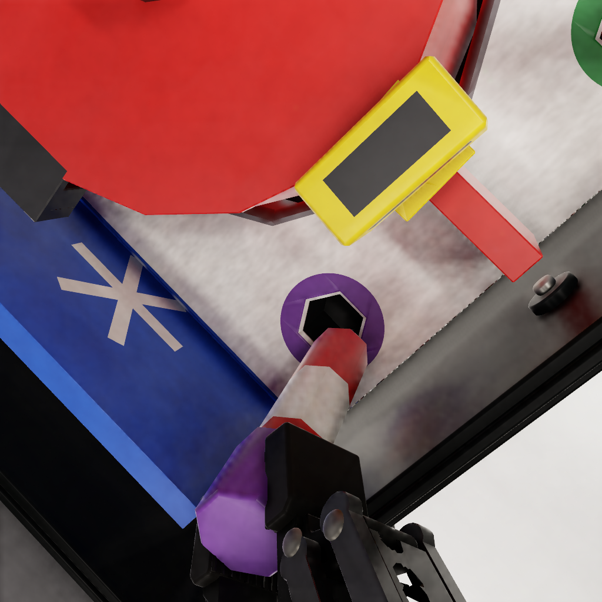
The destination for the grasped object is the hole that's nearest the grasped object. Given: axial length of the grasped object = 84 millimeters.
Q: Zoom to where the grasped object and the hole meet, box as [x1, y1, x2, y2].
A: [240, 270, 420, 450]
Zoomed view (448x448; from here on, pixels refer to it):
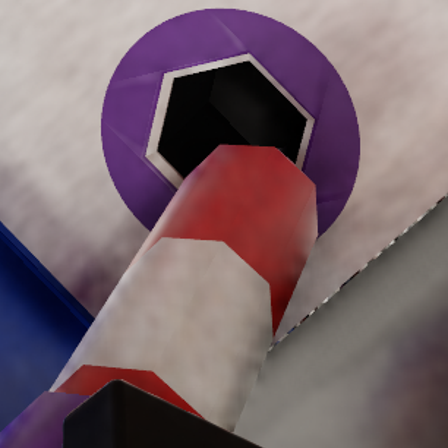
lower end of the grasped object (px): [268, 172]
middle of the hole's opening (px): [227, 139]
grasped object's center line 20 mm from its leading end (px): [227, 250]
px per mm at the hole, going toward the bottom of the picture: 7.8
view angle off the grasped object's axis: 29°
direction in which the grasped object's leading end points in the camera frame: [0.30, -0.37, 0.88]
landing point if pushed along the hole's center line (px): [271, 170]
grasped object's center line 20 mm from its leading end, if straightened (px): [227, 226]
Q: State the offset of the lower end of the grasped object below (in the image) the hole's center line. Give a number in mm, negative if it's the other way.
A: 3.4
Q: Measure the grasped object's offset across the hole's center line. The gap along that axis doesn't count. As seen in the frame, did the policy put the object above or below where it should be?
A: Below
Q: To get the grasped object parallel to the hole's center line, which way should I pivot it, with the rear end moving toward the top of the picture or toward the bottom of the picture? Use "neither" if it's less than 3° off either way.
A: up
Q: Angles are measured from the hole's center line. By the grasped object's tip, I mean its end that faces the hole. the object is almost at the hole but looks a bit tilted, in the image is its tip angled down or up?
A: its tip is angled up.
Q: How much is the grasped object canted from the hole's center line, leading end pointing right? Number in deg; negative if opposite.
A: 0
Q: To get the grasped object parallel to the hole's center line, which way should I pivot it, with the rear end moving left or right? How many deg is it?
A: 0°
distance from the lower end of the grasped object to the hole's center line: 6.5 mm
